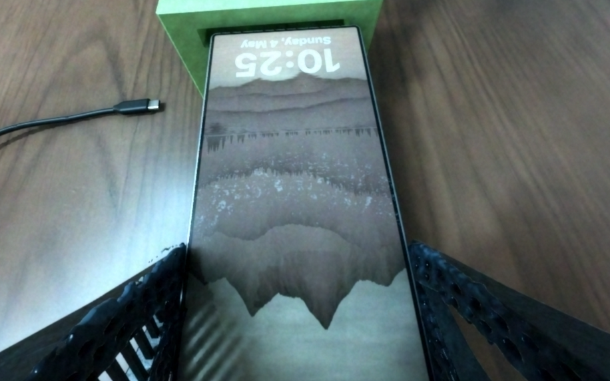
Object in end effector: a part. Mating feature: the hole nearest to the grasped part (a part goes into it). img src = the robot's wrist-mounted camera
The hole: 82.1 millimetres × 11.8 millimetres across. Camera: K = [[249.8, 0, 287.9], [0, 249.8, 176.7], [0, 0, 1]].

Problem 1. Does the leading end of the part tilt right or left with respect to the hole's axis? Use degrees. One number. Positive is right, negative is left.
0
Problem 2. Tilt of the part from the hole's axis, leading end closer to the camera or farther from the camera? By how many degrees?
0°
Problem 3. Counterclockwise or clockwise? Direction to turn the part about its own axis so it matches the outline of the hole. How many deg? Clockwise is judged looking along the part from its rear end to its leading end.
Counterclockwise, 1°
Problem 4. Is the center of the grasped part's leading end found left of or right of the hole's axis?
Right
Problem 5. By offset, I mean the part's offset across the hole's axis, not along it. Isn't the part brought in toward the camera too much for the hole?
Yes
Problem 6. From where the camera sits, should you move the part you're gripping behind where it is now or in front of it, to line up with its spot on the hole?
Behind
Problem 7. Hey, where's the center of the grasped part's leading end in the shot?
(286, 34)
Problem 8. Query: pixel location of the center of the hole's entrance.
(273, 33)
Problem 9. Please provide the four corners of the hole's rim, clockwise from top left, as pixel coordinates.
(196, 29), (350, 18), (346, 38), (204, 47)
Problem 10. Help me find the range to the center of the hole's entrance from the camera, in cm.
15.9 cm
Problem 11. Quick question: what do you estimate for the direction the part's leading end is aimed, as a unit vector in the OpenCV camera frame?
[-0.02, -0.92, 0.38]
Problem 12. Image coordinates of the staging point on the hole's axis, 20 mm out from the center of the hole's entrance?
(273, 61)
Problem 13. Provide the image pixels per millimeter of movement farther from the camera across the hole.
1.6
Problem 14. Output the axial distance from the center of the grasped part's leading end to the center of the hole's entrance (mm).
3 mm
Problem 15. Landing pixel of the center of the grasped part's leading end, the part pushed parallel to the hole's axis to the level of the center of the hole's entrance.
(286, 30)
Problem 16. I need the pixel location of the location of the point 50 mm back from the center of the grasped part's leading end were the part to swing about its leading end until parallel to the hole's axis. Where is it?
(289, 111)
